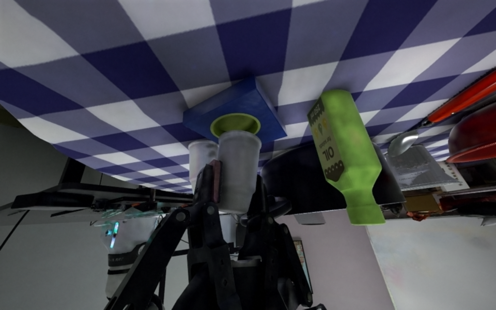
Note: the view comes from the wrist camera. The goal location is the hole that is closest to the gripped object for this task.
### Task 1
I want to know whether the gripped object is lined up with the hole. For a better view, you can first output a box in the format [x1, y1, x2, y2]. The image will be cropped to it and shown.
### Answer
[130, 70, 300, 240]
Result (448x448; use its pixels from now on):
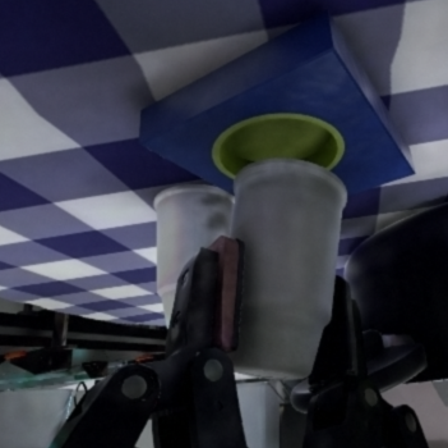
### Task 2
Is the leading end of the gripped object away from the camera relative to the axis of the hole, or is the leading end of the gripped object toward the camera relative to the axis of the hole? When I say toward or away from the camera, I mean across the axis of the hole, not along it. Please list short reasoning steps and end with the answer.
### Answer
Leading end at (290, 192), hole at (279, 155)
Gap along the axis ≈ 14.2 mm
Pushed straight in, it lands at (287, 161)
Its miss has a component of 7.1 px away from the camera
Scale that way ≈ 1.3 px/mm
Offset = 7.1 / 1.3 = 5.5 mm
So: Away
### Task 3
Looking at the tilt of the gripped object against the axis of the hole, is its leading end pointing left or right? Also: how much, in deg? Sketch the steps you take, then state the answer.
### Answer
Leading end at (290, 192)
50 mm back along its center line: (274, 313)
If it were straight, that would be at (302, 316)
The difference has a component of 27.3 px left
At about 2.84 px/mm, that's 27.3 / 2.84 = 9.6 mm
Its back end leans asin(9.6 / 50) = 11° that way, so its leading end points right
So: Right, 11°
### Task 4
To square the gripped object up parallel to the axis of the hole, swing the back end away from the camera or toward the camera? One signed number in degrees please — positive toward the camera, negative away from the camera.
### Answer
-5
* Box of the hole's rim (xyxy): [219, 118, 337, 183]
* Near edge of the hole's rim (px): (275, 118)
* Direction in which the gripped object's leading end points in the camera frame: [0.09, -0.88, 0.46]
